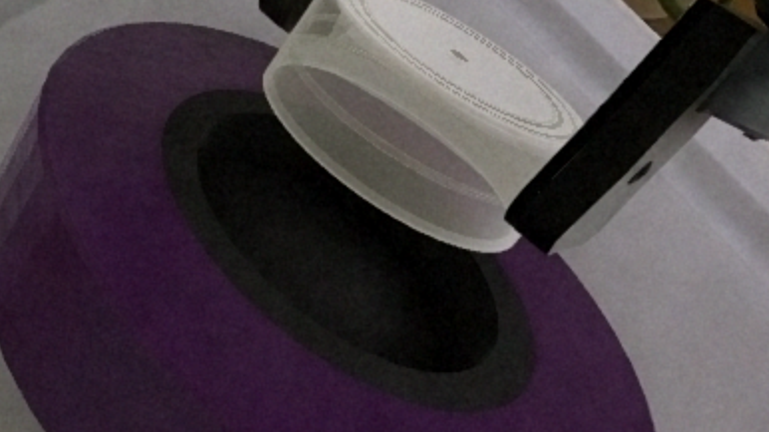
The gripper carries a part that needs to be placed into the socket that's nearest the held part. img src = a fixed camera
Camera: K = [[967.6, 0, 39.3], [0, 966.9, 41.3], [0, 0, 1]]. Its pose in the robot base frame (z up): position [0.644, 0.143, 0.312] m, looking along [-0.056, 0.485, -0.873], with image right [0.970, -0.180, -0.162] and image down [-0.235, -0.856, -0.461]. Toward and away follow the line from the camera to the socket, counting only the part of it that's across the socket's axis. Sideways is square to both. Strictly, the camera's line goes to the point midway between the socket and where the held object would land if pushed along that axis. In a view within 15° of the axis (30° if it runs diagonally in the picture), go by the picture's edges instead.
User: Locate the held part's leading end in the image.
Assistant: (387, 148)

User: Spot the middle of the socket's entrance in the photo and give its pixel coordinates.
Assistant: (346, 227)

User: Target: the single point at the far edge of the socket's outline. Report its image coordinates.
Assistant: (390, 171)

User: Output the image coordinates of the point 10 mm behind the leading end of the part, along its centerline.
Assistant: (425, 98)

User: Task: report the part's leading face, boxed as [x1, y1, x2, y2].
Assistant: [262, 61, 516, 253]

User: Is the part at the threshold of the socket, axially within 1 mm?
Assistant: no

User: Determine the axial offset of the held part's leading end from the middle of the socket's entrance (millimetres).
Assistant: 5.5

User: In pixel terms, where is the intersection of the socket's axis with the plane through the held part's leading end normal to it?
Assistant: (368, 200)

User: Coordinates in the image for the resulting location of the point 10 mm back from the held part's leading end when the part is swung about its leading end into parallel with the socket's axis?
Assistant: (425, 100)

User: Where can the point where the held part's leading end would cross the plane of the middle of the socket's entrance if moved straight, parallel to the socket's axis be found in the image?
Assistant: (366, 173)

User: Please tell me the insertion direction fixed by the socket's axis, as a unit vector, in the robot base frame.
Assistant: [-0.60, -0.35, -0.72]

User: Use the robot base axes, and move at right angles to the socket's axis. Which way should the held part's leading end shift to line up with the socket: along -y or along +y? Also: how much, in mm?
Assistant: 10.7 mm -y

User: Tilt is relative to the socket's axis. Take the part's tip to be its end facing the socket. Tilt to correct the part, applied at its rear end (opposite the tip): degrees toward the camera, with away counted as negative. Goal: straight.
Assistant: 4°

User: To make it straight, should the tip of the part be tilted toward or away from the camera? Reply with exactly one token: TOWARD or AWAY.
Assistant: AWAY

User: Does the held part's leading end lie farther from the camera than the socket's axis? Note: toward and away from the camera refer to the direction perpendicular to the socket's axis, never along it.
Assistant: yes
